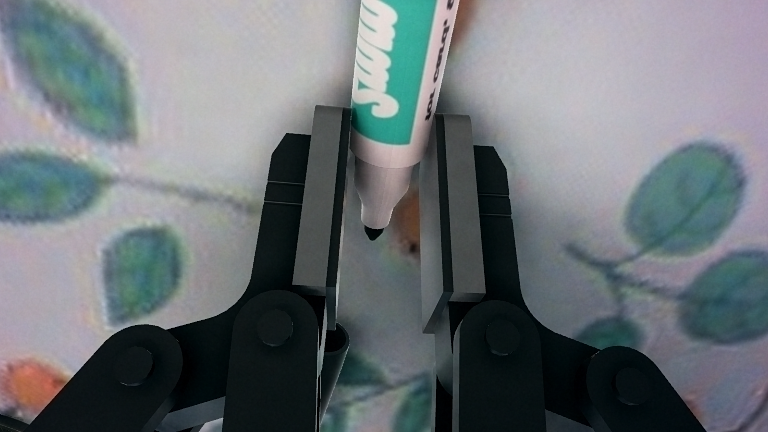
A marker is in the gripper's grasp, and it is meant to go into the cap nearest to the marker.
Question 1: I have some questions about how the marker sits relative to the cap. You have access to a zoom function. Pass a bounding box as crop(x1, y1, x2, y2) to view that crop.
crop(180, 52, 560, 432)
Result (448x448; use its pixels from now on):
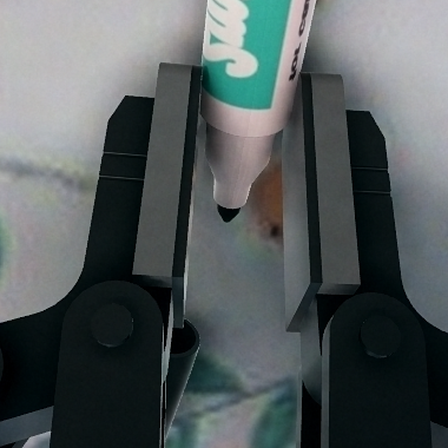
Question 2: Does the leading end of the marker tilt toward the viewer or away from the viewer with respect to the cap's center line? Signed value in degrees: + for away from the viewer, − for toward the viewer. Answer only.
15
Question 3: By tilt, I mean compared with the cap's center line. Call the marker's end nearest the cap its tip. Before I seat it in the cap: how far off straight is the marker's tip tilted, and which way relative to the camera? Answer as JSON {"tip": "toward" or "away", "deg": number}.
{"tip": "away", "deg": 15}
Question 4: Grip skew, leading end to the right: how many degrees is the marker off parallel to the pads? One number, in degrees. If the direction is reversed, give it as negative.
-2
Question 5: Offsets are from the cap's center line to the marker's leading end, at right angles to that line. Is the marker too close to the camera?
Yes.
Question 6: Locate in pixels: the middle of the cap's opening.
(168, 333)
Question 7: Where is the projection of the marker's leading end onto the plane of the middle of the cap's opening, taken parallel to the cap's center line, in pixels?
(186, 345)
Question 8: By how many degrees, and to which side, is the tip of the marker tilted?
7° to the right
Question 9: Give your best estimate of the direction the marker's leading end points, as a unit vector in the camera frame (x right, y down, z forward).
[-0.13, 0.74, 0.66]
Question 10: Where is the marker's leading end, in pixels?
(226, 219)
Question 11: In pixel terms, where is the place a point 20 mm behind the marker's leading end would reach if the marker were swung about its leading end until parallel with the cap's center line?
(255, 129)
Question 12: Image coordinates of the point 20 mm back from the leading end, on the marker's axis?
(239, 139)
